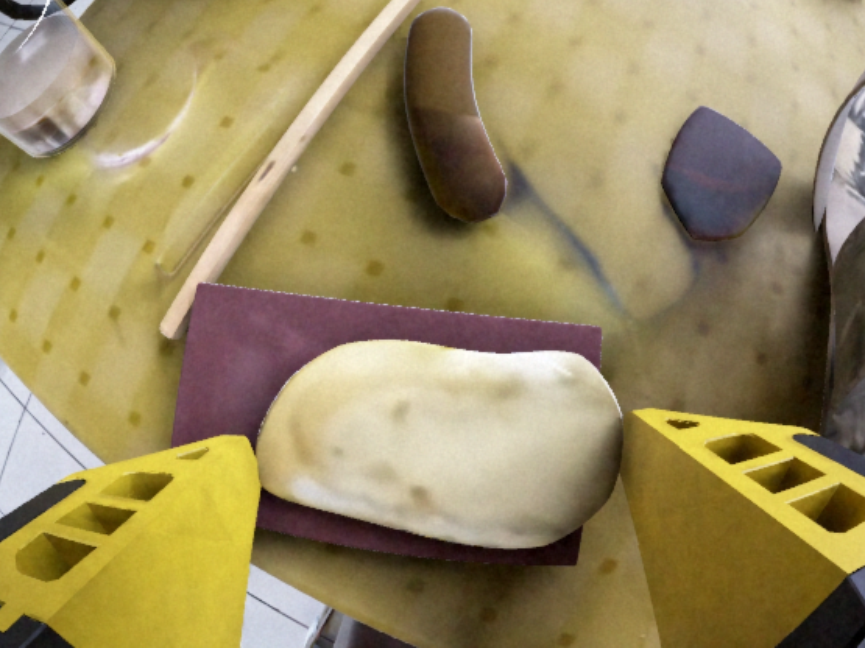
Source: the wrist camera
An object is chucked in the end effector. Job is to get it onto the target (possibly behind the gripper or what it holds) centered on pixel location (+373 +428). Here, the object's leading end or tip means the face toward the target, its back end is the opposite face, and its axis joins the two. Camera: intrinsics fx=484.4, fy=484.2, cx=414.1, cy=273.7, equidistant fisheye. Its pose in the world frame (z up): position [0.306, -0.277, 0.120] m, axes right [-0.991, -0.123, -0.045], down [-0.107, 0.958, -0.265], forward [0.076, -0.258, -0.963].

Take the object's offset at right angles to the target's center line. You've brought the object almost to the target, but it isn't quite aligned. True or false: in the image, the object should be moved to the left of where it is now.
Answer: True

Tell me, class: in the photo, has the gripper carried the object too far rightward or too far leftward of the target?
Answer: It has carried it too far rightward.

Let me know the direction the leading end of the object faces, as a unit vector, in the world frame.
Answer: [0.03, -0.13, -0.99]

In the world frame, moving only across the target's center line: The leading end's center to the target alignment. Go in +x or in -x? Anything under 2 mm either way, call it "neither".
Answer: +x

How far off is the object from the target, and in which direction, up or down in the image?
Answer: 3.3 mm down

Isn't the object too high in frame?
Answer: No

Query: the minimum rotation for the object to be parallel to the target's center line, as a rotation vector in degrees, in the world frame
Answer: [8, 2, 0]

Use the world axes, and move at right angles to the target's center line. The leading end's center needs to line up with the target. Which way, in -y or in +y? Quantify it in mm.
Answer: -y, 1.5 mm

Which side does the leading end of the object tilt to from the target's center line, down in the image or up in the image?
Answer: Up

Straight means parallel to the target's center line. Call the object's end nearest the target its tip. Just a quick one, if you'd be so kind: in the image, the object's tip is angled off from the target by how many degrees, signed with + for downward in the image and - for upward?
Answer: -7.7°
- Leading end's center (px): (439, 446)
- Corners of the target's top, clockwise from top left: (196, 278), (605, 325), (578, 569), (162, 502)
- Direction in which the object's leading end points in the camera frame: [0.03, 0.13, 0.99]
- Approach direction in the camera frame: [0.05, 0.27, 0.96]
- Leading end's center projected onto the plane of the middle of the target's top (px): (439, 443)
